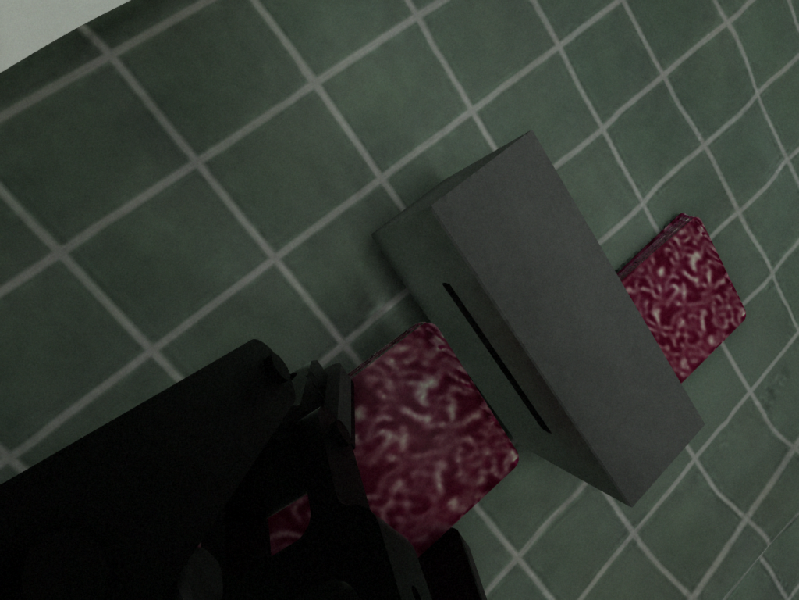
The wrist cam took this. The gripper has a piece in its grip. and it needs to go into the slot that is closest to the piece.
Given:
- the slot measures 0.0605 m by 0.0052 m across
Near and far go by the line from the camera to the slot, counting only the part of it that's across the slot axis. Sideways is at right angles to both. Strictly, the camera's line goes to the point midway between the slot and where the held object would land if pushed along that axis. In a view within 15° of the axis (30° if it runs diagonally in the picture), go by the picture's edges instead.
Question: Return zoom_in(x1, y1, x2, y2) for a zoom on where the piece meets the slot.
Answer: zoom_in(310, 240, 600, 530)
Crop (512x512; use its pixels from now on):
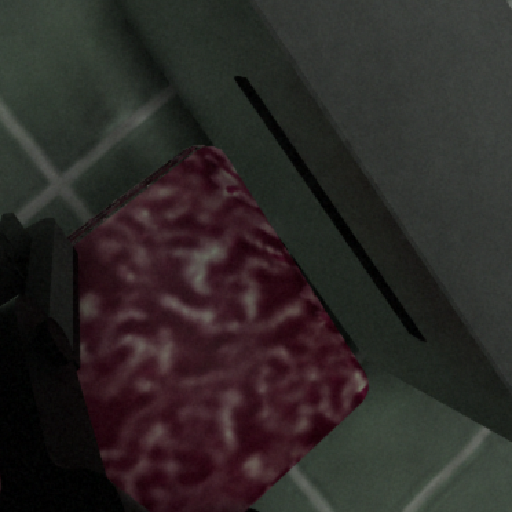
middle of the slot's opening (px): (332, 213)
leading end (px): (295, 267)
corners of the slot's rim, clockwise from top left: (231, 75), (244, 75), (428, 343), (410, 334)
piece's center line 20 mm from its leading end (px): (209, 338)
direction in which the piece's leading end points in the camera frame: [0.79, -0.57, 0.24]

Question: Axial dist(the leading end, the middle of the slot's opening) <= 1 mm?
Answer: no
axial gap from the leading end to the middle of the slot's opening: 10 mm
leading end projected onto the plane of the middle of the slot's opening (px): (335, 230)
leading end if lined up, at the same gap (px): (291, 251)

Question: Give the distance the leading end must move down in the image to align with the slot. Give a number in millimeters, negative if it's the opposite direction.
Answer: -2

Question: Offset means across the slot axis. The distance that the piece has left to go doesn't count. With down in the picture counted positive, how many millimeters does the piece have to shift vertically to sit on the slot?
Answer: -2 mm

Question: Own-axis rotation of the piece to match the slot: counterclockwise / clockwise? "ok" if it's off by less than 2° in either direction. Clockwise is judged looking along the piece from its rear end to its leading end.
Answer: counterclockwise

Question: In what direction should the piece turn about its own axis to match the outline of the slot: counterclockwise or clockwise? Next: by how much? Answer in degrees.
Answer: counterclockwise, 3°

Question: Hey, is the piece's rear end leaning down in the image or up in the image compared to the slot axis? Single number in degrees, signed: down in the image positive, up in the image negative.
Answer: -3

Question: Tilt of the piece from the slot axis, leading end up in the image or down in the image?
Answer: down

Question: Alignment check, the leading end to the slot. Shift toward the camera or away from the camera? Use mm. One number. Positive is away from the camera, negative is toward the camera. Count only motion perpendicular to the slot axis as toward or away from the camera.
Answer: -5

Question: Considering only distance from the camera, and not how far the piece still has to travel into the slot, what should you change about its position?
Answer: Move it closer to the camera
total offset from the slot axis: 6 mm
